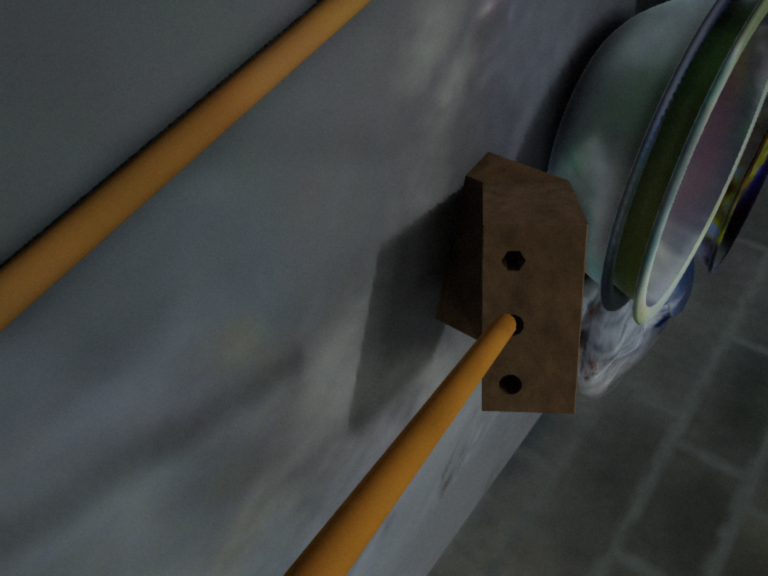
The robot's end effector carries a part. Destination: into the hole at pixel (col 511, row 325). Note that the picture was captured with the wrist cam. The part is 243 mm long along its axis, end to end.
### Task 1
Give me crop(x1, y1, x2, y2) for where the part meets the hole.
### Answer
crop(380, 200, 600, 420)
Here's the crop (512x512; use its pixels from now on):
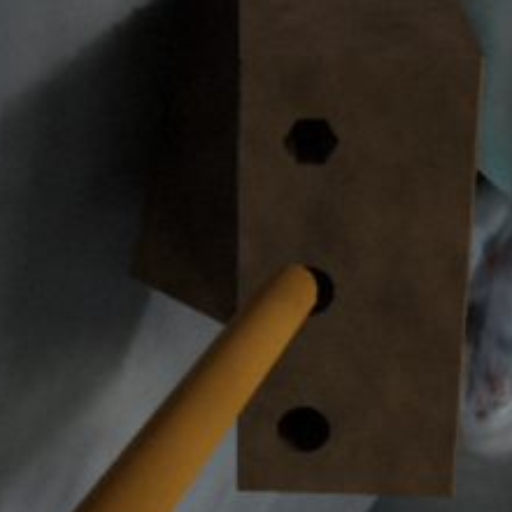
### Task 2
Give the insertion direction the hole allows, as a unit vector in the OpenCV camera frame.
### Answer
[0.13, -0.40, 0.91]
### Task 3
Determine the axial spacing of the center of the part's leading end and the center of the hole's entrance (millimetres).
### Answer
35 mm
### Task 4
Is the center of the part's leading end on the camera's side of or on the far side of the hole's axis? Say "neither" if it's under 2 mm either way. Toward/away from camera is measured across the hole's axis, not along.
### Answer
camera's side
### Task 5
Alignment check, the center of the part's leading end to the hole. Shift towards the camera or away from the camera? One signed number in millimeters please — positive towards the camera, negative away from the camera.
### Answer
-19
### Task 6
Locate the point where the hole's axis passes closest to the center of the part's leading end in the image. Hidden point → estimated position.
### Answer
(318, 420)
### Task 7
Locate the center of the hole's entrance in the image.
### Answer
(307, 291)
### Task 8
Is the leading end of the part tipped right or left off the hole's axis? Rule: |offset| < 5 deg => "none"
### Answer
right
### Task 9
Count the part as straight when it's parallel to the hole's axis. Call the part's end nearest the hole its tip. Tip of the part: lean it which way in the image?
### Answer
Left
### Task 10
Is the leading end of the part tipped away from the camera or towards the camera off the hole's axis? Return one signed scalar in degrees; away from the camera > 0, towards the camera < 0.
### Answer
6
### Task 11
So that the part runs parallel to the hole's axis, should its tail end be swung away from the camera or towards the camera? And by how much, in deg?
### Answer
away, 6 deg
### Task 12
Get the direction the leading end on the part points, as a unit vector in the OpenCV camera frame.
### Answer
[0.42, -0.31, 0.85]
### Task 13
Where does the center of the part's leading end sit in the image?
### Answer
(294, 285)
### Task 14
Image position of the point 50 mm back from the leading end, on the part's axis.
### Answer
(150, 476)
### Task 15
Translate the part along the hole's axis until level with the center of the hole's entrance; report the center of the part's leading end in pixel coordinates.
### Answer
(286, 171)
